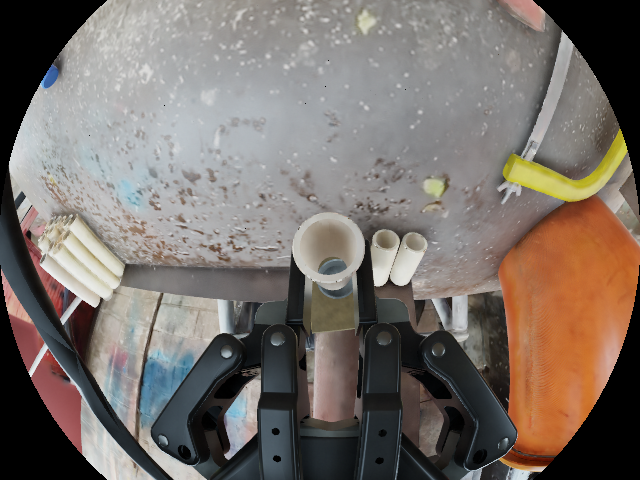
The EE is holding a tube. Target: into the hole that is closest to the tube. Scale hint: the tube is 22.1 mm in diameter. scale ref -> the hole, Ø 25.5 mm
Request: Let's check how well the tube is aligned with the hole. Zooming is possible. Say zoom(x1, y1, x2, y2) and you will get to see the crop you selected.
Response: zoom(240, 150, 410, 320)
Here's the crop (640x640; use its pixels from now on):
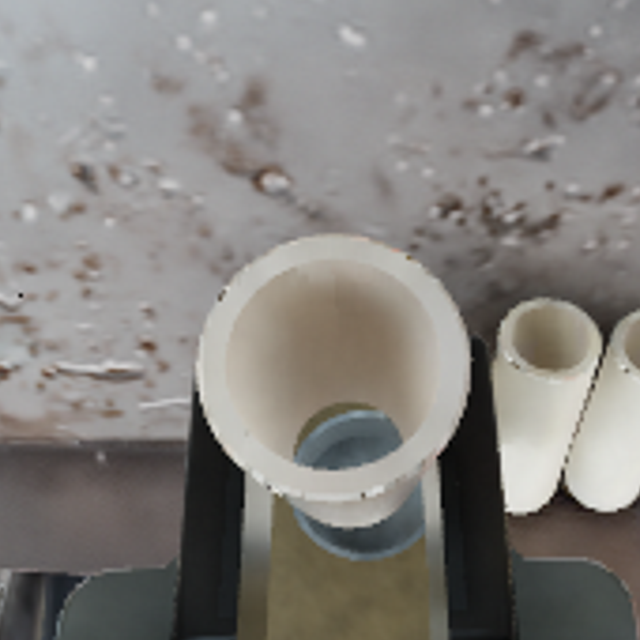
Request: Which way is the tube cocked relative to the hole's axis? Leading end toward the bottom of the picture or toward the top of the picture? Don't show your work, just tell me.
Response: Up
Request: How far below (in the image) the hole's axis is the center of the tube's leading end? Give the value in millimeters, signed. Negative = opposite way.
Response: 0.5
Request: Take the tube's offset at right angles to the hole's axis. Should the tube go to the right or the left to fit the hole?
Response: It should go to the right.
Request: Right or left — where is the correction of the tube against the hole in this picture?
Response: Right
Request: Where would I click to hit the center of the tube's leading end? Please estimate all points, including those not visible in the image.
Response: [349, 456]
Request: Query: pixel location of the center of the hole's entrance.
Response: [365, 483]
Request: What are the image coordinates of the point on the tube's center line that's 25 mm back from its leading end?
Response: [345, 433]
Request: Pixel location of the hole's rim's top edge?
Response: [364, 416]
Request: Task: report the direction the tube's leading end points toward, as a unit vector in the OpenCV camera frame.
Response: [0.08, 0.26, 0.96]
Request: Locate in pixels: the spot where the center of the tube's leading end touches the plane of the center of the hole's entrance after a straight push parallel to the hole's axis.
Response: [353, 487]
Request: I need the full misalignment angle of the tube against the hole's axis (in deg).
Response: 7 deg
